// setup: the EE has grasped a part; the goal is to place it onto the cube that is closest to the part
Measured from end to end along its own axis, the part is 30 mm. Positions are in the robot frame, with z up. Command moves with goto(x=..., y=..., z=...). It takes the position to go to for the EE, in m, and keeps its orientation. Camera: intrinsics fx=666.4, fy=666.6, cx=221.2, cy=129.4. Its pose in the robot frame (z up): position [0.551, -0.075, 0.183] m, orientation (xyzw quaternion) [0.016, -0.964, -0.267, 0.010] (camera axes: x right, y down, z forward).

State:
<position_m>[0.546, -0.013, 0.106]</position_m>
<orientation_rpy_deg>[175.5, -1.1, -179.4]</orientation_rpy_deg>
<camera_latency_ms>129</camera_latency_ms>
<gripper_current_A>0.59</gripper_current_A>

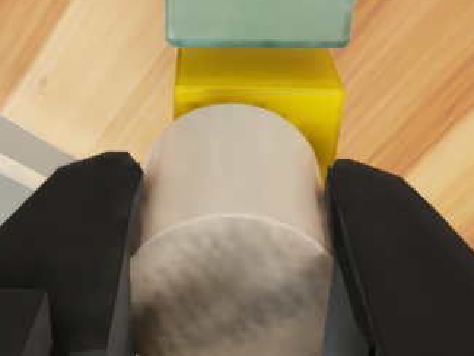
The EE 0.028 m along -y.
goto(x=0.546, y=-0.041, z=0.106)
